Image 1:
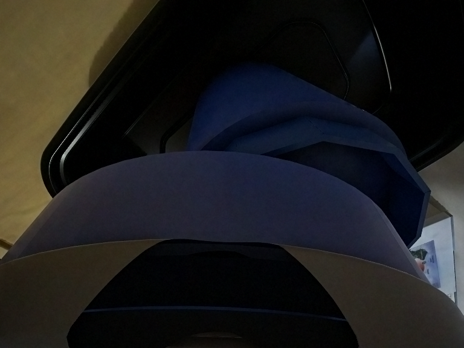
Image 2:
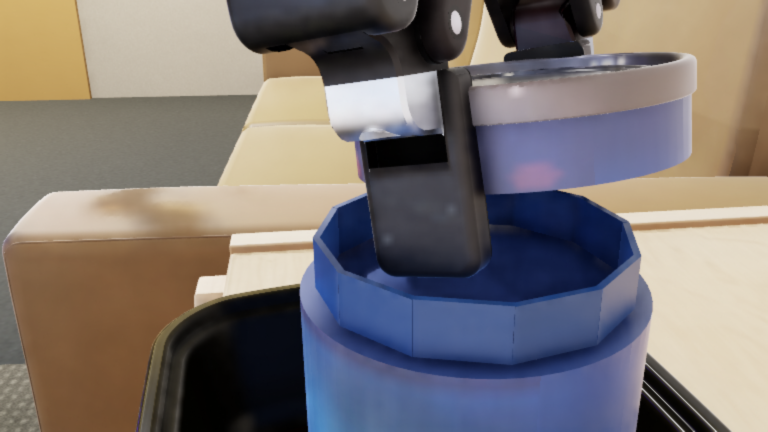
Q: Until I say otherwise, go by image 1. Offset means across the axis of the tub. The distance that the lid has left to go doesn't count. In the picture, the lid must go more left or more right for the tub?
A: More right
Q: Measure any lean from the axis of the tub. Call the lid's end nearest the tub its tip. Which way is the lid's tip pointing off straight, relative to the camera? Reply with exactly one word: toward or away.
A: toward
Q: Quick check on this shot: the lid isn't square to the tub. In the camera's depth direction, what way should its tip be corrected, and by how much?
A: Away from the camera, 7°
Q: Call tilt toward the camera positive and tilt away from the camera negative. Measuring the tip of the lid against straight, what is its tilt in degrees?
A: +7°
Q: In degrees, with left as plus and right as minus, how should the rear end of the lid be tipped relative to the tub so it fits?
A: -7°
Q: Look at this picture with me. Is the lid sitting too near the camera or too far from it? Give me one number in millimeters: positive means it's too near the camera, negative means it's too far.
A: +6.2 mm
